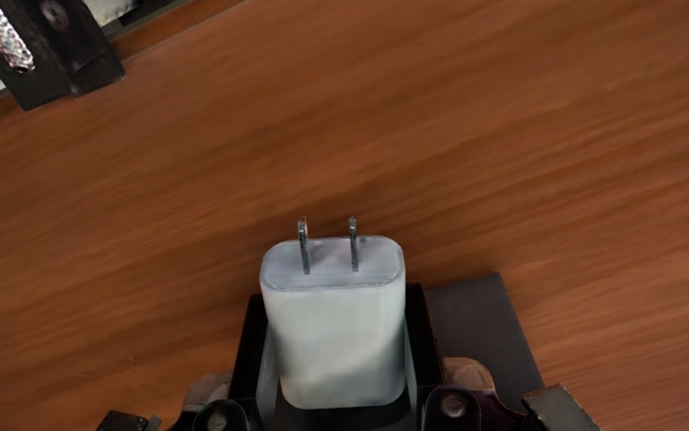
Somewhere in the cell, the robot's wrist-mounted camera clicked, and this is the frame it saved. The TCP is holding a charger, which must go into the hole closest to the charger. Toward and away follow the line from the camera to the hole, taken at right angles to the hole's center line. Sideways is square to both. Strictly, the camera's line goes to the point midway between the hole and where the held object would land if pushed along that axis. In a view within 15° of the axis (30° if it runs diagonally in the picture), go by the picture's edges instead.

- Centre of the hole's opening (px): (352, 399)
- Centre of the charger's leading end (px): (343, 377)
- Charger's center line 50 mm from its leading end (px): (330, 253)
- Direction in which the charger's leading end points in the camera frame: [0.07, 0.83, 0.55]
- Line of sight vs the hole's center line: 40 deg
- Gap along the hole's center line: 7.7 mm
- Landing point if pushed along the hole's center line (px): (351, 392)

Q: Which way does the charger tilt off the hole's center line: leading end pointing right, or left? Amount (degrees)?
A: Left, 14 deg

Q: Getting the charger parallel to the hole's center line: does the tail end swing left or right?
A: Left

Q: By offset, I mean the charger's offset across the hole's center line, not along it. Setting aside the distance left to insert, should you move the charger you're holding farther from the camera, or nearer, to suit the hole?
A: Nearer

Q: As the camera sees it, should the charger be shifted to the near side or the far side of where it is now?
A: the near side
